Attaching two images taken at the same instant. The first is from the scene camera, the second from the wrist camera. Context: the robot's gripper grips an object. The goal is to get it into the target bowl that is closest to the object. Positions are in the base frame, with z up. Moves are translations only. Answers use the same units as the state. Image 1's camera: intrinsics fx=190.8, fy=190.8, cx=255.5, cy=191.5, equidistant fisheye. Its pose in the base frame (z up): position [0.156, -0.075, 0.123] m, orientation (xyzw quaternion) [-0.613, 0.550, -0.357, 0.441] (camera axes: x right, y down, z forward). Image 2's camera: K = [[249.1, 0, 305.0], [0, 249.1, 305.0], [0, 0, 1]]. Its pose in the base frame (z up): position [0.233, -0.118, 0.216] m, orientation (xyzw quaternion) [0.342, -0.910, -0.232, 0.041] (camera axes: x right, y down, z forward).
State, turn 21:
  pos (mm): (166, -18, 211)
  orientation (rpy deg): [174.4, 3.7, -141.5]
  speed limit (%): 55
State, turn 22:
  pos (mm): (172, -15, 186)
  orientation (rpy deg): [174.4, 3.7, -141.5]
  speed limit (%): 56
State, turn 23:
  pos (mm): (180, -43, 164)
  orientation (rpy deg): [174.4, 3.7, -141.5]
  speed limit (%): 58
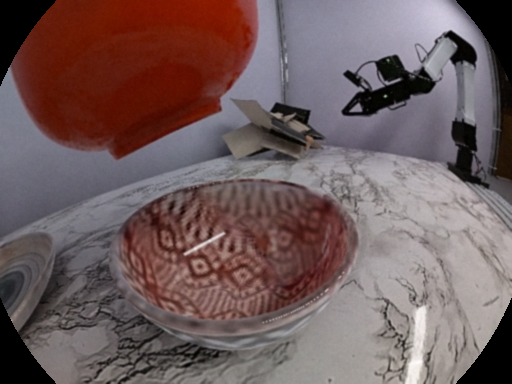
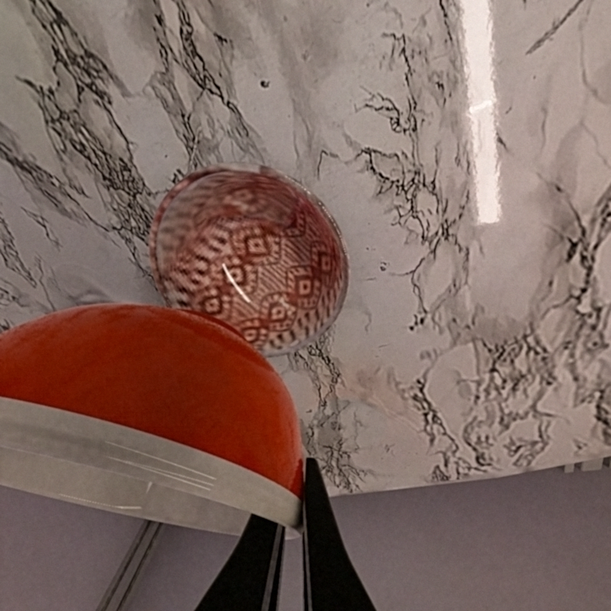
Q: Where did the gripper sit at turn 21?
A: (166, -18, 211)
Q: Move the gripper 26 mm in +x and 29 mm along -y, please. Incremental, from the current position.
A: (26, -29, 0)
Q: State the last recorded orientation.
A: [174.4, 3.7, -141.5]
